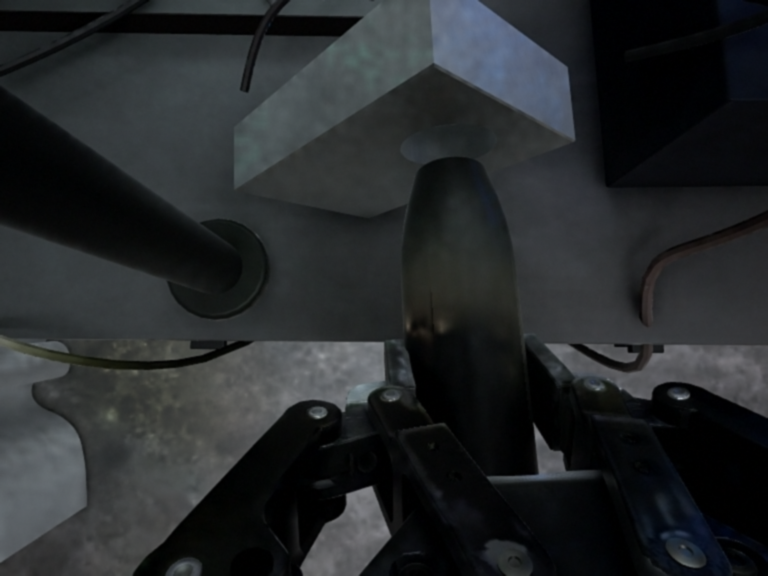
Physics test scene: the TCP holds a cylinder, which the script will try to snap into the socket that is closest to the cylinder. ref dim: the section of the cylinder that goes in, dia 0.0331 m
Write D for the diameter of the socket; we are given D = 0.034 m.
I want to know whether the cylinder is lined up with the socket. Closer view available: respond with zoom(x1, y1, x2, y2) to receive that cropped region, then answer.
zoom(220, 60, 660, 500)
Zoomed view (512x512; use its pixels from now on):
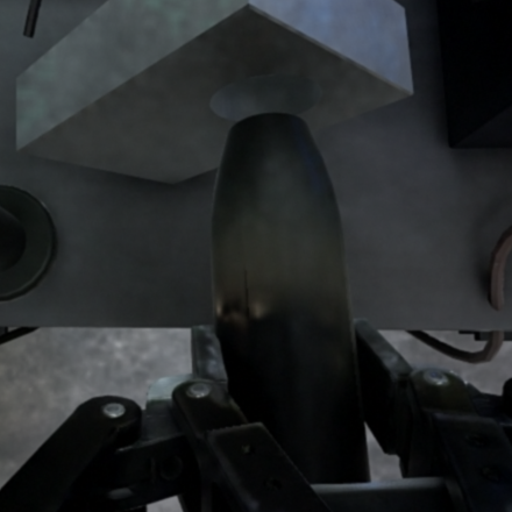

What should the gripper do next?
Swing the cylinder's rear end 5° to the far side, pivoting on its leading end. Shift the cylinder 2.0 mm to the near side. Then slide it straight in.

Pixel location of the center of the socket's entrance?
(265,100)

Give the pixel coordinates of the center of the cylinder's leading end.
(267,128)

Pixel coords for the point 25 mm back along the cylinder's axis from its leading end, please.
(273,205)

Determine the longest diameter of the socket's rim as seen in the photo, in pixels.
113

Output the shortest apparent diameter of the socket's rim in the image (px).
47

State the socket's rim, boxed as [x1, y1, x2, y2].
[209, 74, 322, 122]

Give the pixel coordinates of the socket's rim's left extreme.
(210,106)

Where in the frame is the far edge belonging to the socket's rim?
(266,121)

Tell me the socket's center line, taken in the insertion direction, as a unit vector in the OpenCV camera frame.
[-0.05, -0.99, 0.14]

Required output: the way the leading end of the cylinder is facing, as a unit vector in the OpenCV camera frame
[-0.04, -0.97, 0.22]

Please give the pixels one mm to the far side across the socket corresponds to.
1.4

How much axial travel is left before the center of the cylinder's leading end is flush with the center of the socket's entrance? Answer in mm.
8.2 mm

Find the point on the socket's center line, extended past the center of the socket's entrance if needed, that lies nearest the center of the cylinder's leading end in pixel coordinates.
(267,126)

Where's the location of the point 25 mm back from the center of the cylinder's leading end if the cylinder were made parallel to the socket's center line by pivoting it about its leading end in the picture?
(272,207)

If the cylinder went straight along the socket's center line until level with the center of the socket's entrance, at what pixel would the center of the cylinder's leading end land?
(265,103)

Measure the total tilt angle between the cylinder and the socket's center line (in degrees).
5
